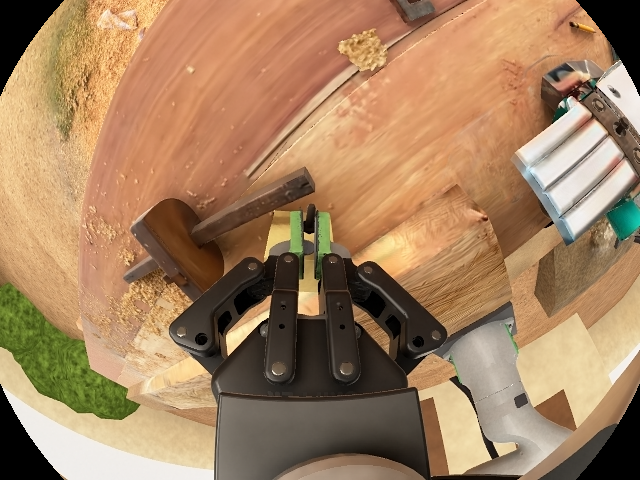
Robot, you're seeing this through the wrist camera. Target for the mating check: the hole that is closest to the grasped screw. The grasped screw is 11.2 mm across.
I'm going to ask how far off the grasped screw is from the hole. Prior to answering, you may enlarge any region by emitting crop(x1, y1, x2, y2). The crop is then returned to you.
crop(260, 170, 370, 280)
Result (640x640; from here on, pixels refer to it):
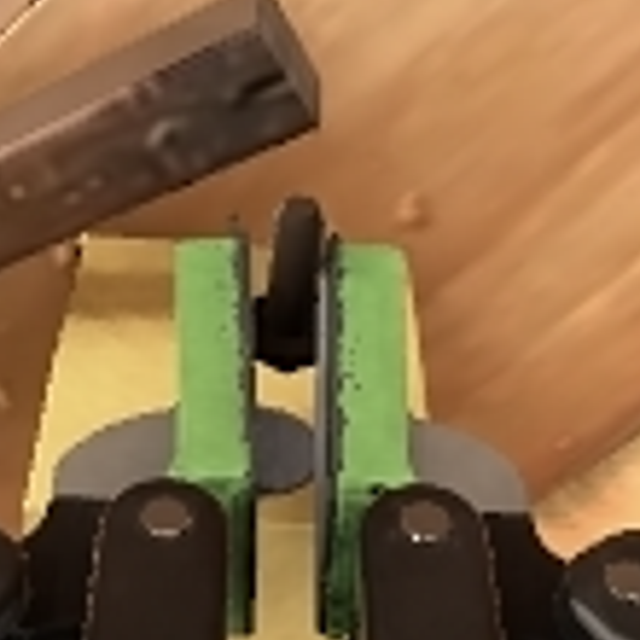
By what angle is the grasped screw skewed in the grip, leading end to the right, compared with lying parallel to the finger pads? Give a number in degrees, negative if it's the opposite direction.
-1
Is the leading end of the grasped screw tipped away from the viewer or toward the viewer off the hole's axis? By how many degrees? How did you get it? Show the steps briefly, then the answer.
Leading end at (285, 349)
20 mm back along its center line: (300, 222)
If it were straight, that would be at (301, 204)
The difference has a component of 15.8 px toward the viewer
At about 4.7 px/mm, that's 15.8 / 4.7 = 3.4 mm
Its tail end leans asin(3.4 / 20) = 10° that way, so its leading end points away from the viewer
Answer: Away, 10°
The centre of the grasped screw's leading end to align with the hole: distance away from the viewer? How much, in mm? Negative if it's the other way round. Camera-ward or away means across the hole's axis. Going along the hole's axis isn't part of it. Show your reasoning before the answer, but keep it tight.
Leading end at (285, 349), hole at (253, 449)
Gap along the axis ≈ 19.7 mm
Pushed straight in, it lands at (272, 473)
Its miss has a component of 22.1 px toward the viewer
Scale that way ≈ 5.13 px/mm
Offset = 22.1 / 5.13 = 4.3 mm
Answer: +4.3
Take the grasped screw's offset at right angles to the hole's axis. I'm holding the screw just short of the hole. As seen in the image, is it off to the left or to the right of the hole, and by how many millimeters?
To the right, 2.7 mm
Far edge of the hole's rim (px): (258, 409)
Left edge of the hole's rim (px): (189, 442)
